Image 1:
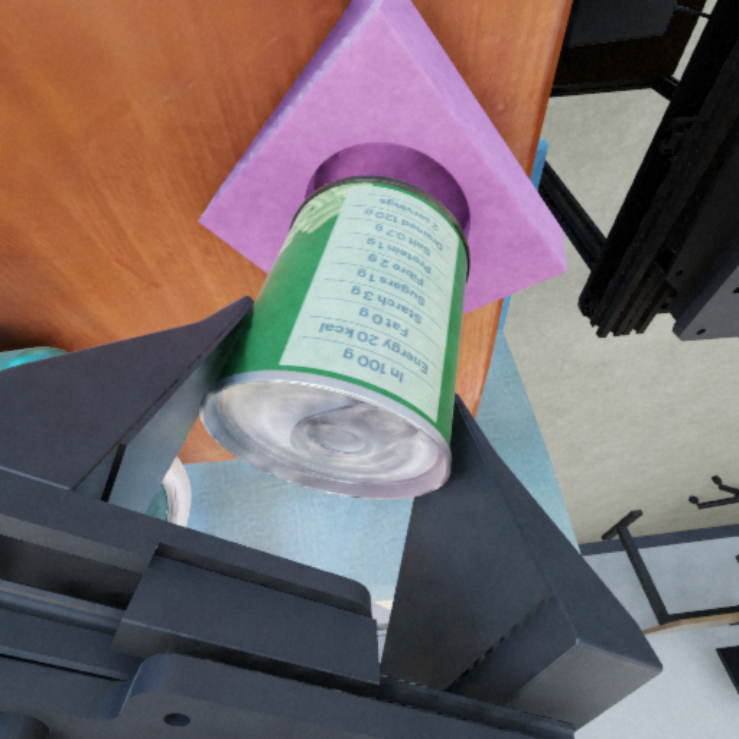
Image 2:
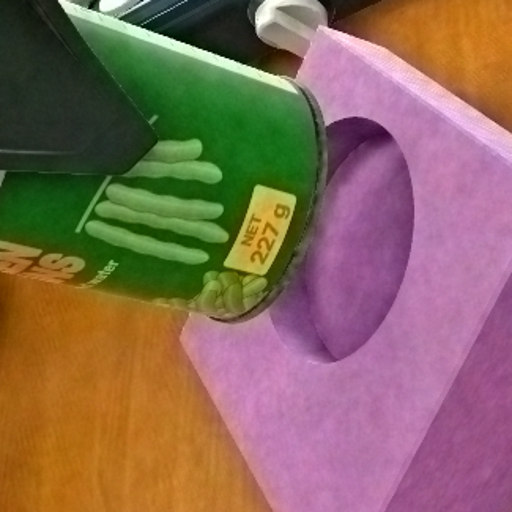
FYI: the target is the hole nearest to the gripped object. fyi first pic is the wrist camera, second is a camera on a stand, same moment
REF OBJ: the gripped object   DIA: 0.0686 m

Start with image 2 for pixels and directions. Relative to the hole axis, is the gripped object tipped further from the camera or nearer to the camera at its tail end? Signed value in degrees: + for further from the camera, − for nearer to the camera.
1.3
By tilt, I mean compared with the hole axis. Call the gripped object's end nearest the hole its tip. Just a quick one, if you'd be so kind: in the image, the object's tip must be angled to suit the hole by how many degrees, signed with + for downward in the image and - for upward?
-2.1°
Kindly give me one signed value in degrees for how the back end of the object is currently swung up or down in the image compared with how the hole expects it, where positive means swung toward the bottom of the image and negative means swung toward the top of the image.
-2.1°
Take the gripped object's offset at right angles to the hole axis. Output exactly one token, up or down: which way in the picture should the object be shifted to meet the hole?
down
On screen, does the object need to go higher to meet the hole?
No
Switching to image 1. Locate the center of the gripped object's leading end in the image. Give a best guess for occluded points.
(377, 261)
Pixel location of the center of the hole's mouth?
(385, 225)
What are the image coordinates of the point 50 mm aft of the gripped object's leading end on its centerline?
(347, 366)
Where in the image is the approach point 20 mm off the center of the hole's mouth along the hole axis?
(376, 257)
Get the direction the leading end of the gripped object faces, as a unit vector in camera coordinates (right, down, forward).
[0.20, -0.80, 0.56]
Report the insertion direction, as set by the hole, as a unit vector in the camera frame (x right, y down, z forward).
[0.19, -0.83, 0.53]
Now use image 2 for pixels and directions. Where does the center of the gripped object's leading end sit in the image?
(253, 198)
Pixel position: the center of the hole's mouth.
(331, 237)
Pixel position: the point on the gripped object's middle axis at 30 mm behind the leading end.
(156, 170)
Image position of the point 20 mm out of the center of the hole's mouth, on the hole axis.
(273, 223)
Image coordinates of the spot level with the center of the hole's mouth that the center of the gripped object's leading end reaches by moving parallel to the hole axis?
(334, 217)
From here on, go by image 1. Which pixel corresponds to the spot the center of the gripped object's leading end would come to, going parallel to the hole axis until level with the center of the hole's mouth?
(389, 215)
